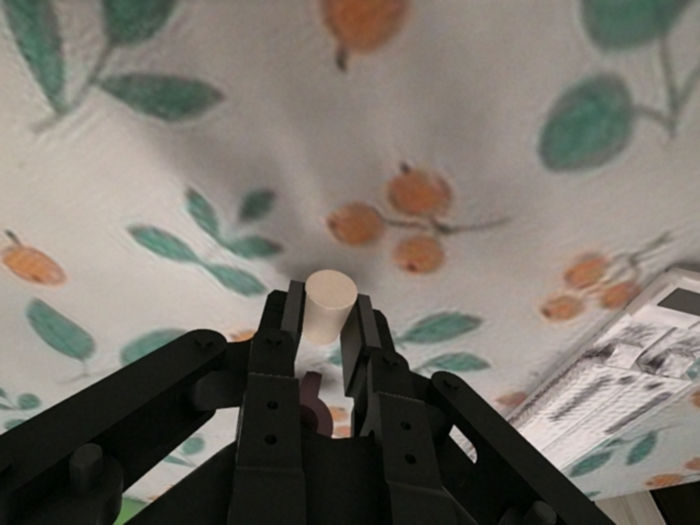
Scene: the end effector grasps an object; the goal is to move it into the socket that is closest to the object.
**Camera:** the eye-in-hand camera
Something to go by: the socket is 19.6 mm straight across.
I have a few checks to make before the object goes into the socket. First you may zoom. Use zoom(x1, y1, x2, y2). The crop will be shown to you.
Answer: zoom(160, 250, 390, 480)
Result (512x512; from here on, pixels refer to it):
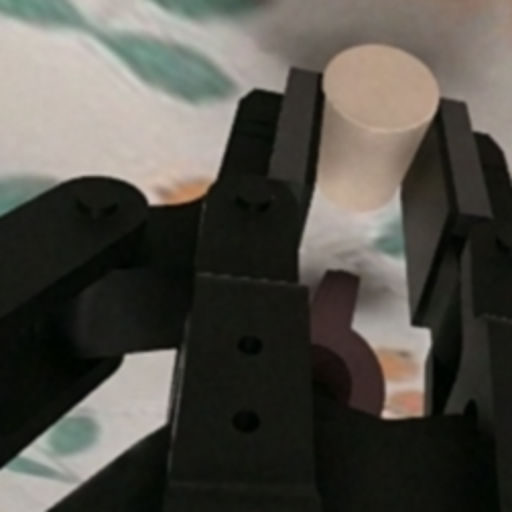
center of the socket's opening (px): (307, 384)
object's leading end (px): (356, 178)
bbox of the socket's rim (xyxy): [262, 342, 352, 429]
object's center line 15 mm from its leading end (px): (370, 128)
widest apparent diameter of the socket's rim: 90 px
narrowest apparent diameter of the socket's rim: 86 px
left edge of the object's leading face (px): (315, 167)
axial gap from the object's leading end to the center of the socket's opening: 54.6 mm
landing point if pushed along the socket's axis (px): (318, 328)
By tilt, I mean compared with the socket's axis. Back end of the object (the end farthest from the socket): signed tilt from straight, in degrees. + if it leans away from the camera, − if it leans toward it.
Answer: -3°
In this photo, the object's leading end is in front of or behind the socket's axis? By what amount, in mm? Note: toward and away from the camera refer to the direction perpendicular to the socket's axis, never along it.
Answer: 13.6 mm behind
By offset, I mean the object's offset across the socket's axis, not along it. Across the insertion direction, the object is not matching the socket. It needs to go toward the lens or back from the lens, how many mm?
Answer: Toward the lens, 13.6 mm.
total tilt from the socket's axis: 3 deg
